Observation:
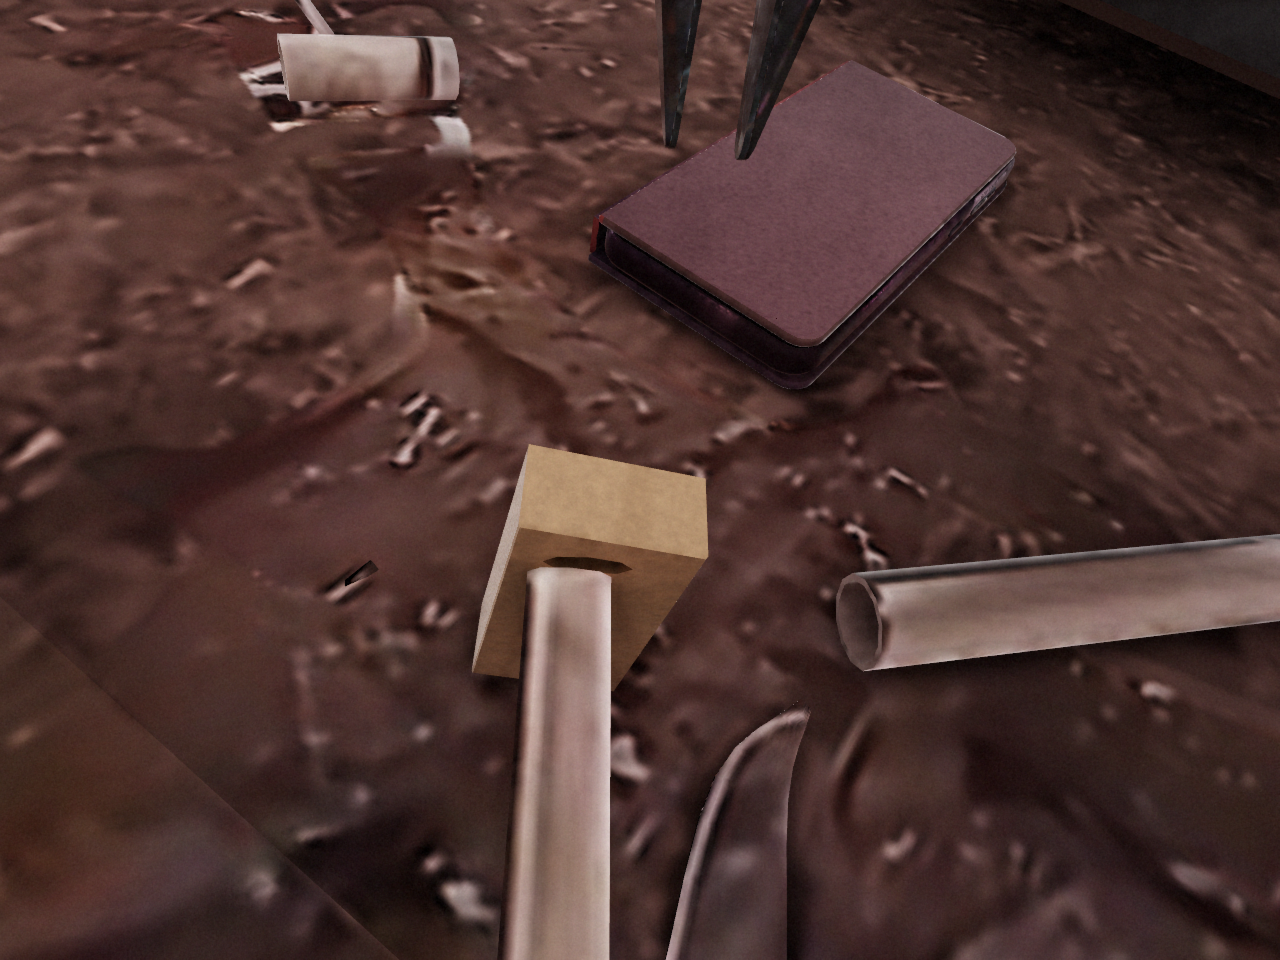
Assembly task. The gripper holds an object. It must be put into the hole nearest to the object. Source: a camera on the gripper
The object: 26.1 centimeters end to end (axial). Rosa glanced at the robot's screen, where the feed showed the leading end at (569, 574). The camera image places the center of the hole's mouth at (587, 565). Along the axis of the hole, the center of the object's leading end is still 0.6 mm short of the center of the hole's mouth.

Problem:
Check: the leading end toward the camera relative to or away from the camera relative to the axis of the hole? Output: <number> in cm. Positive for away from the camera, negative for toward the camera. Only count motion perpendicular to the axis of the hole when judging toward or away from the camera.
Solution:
0.2
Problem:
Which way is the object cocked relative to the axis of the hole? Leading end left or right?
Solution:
left
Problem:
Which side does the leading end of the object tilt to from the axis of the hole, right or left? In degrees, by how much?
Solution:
left, 2.0°
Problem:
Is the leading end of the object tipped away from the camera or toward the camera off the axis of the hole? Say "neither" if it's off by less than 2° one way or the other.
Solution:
neither
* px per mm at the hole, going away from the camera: 3.1
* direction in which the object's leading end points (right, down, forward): [-0.02, -0.79, 0.61]
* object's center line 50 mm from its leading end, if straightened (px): (542, 908)
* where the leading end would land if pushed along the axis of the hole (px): (569, 570)
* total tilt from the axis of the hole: 2.3°
